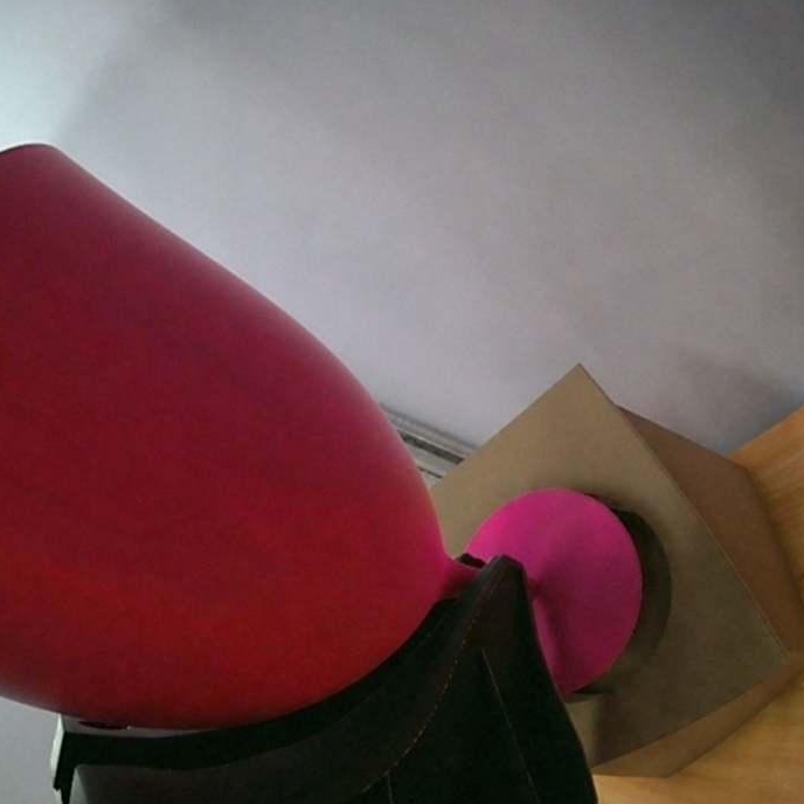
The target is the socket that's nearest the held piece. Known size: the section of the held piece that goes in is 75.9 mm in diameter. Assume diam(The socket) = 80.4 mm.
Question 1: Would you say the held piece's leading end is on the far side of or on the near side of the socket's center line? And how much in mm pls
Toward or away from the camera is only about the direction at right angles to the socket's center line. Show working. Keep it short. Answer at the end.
Leading end at [538, 592], socket at [563, 597]
Gap along the axis ≈ 10.4 mm
Pushed straight in, it lands at [552, 594]
Its miss has a component of 11.9 px to the far side
Scale that way ≈ 2.39 px/mm
Offset = 11.9 / 2.39 = 5.0 mm
So: far side, 5.0 mm
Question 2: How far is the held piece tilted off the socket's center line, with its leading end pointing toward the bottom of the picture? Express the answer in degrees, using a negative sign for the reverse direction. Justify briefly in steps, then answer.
Leading end at [538, 592]
50 mm back along its center line: [443, 577]
If it were straight, that would be at [447, 573]
The difference has a component of 4.1 px toward the bottom of the picture
At about 3.67 px/mm, that's 4.1 / 3.67 = 1.1 mm
Its back end leans asin(1.1 / 50) = 1° that way, so its leading end points toward the top of the picture
So: -1
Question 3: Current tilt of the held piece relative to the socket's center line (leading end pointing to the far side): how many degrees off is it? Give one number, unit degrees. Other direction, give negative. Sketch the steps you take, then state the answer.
If it were straight, the held piece would be seen about 29° from end-on
It's seen about 30° from end-on
Its back end leans 30 - 29 = 1° to the far side, so its leading end points to the near side
So: -1
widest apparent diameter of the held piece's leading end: 209 px
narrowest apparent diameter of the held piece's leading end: 182 px
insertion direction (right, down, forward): [0.66, 0.45, 0.60]
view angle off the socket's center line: 26°
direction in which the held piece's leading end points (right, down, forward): [0.68, 0.43, 0.59]
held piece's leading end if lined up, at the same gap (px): [550, 595]
